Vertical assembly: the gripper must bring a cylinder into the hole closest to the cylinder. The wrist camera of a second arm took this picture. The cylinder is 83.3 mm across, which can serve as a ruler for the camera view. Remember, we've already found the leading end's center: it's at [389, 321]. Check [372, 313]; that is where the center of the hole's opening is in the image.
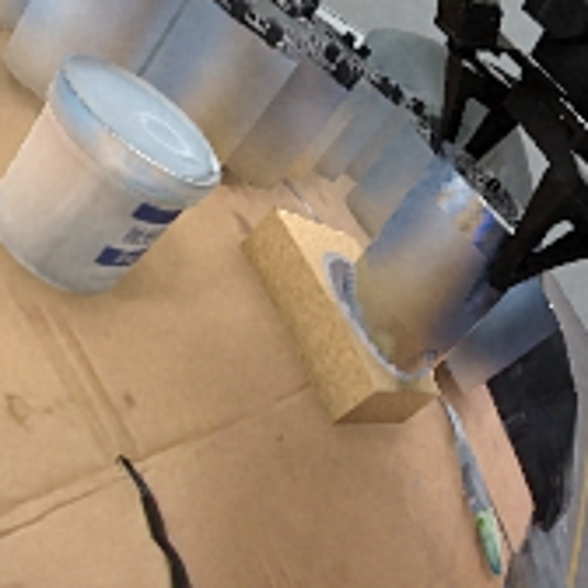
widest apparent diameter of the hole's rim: 132 px
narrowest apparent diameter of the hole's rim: 38 px
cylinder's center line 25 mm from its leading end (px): [413, 294]
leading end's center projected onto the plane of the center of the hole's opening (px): [381, 328]
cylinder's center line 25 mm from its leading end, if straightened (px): [416, 296]

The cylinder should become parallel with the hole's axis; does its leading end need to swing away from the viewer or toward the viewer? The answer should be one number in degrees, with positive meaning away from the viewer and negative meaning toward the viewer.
-7

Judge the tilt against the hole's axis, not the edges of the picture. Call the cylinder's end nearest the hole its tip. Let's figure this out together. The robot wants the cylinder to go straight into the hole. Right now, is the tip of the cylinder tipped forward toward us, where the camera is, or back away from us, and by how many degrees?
Back away from us, 7 degrees.

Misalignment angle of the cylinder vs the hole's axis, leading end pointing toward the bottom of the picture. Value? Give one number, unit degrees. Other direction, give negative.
5

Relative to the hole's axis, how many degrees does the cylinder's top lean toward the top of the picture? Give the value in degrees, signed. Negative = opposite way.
5
